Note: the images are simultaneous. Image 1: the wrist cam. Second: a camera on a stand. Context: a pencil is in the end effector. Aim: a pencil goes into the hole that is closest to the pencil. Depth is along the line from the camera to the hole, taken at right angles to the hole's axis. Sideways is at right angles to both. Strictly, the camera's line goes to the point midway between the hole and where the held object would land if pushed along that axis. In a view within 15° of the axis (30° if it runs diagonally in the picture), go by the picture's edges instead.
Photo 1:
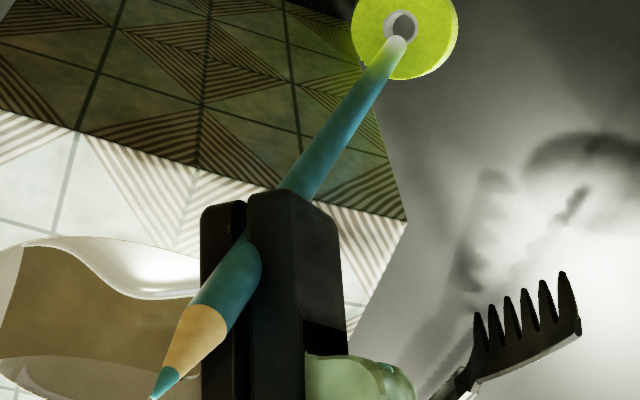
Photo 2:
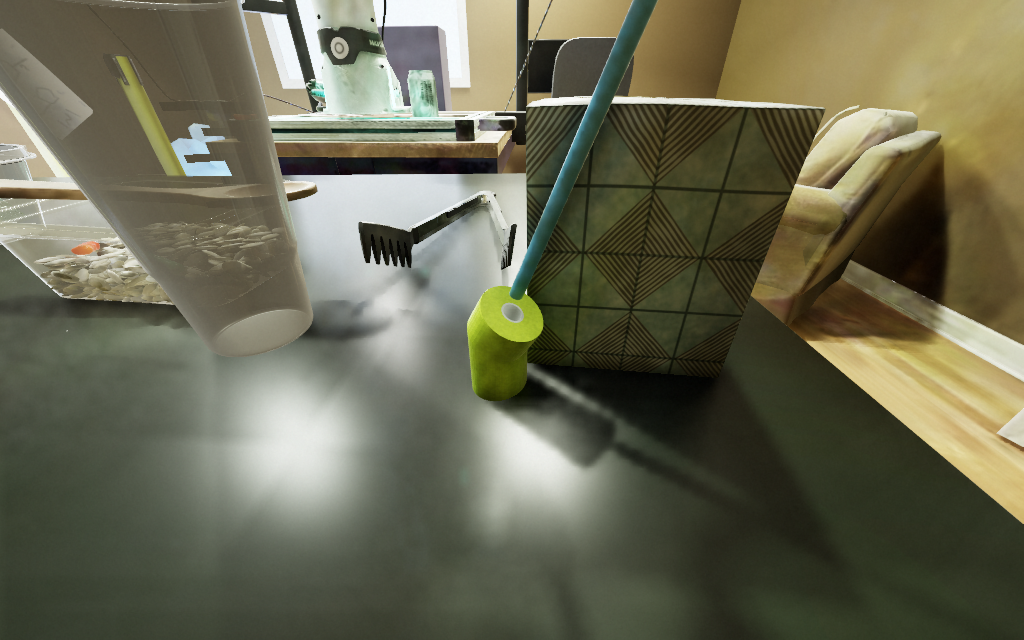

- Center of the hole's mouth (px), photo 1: (400, 27)
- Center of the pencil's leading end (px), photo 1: (396, 45)
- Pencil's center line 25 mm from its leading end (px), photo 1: (382, 66)
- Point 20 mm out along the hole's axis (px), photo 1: (388, 26)
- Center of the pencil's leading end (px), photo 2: (515, 296)
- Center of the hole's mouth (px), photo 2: (512, 312)
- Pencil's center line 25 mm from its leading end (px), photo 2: (535, 251)
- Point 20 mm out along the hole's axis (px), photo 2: (531, 285)
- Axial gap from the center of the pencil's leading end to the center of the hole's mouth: 5.2 mm
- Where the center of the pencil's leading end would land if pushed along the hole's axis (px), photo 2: (510, 303)
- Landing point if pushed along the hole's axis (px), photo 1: (399, 45)

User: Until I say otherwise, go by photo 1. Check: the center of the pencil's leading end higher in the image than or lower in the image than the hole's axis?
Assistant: Lower

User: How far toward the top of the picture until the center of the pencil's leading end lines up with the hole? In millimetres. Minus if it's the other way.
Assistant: 5.4

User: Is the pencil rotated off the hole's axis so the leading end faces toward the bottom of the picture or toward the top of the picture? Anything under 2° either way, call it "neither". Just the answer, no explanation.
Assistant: Up

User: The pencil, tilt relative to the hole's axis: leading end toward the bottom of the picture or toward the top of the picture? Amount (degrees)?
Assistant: 14° up
